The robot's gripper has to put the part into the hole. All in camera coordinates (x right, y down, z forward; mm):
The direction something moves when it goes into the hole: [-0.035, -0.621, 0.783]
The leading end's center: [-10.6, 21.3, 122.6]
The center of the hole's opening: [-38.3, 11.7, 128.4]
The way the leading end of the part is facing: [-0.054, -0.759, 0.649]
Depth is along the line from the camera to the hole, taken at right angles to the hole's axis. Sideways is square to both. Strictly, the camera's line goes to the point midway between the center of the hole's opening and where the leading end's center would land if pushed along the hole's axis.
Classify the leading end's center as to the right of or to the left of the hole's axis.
Right
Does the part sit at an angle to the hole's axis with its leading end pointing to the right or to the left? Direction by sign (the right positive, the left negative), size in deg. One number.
-4
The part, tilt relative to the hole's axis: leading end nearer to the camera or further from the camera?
Nearer
